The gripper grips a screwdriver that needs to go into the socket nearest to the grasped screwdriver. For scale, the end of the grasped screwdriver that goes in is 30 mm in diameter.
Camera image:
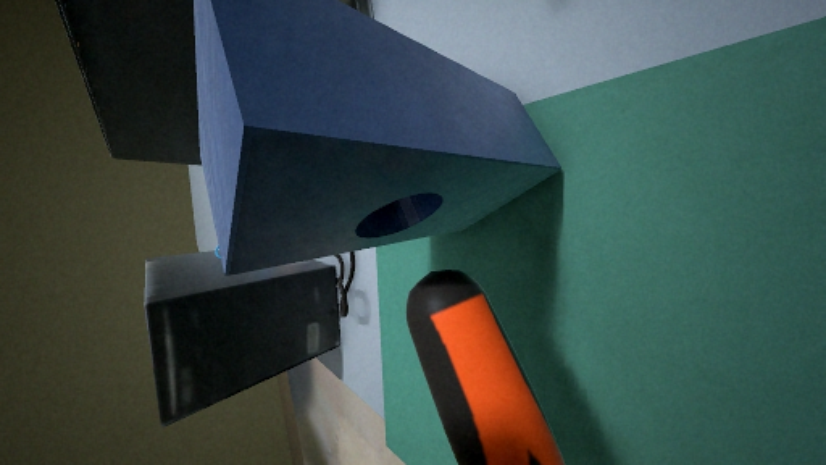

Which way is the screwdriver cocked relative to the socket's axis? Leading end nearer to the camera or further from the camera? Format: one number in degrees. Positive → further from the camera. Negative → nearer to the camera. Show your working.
If it were straight, the screwdriver would be seen about 85° from end-on
It's seen about 82° from end-on
Its rear end leans 85 - 82 = 3° nearer to the camera, so its leading end points further from the camera
Final answer: 3
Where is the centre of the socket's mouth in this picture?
[400, 217]
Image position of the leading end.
[430, 271]
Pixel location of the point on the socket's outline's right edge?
[443, 200]
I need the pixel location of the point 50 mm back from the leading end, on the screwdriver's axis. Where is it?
[494, 422]
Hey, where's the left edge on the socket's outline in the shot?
[357, 235]
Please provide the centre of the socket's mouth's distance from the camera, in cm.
9.9 cm
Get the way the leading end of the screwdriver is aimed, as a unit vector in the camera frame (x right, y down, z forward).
[-0.37, -0.88, 0.30]
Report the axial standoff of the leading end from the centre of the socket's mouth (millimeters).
23.5 mm
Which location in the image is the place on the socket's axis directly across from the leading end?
[423, 274]
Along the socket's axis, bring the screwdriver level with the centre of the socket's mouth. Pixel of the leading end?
[407, 215]
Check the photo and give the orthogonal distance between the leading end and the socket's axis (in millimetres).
2.8 mm
